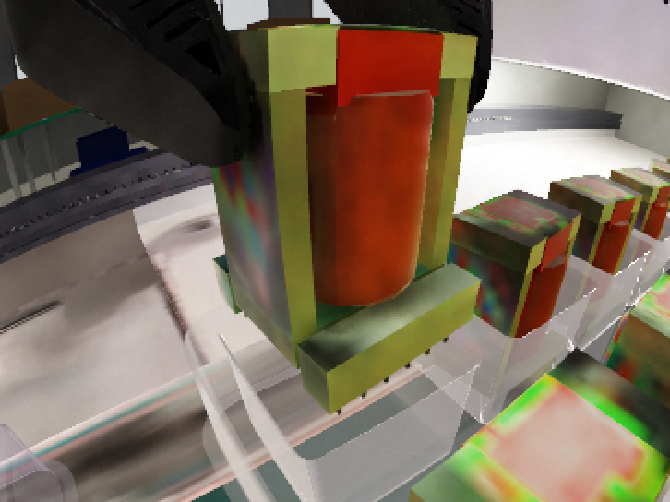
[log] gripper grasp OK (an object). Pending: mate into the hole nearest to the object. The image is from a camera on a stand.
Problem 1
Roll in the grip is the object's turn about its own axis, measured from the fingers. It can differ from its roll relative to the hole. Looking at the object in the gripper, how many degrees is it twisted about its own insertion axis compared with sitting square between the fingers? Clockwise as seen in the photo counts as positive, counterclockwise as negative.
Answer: -5°

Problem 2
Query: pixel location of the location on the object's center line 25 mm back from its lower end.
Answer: (340, 207)

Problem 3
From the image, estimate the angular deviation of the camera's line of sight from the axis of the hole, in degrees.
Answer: 49

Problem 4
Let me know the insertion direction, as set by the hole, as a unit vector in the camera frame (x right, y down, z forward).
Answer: [-0.03, 0.78, 0.63]

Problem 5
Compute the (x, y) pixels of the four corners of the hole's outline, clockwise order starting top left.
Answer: (213, 326), (367, 268), (489, 358), (302, 466)

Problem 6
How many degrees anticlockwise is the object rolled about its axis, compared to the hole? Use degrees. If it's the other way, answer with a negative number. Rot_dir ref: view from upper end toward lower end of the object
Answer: 6

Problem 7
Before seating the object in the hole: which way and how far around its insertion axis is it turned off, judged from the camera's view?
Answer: counterclockwise 6°

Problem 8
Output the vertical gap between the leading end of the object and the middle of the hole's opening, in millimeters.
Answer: 3

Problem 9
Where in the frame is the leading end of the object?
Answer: (341, 328)

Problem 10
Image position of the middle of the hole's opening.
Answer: (342, 341)

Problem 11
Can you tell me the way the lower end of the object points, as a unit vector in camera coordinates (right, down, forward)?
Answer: [-0.05, 0.74, 0.67]

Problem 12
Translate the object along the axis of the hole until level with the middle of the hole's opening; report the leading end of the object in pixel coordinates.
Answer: (342, 341)

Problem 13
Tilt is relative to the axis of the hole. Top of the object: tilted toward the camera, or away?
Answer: Toward

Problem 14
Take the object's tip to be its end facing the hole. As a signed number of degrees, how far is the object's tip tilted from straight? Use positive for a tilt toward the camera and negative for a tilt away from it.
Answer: -3°

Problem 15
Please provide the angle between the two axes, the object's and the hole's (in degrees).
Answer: 3
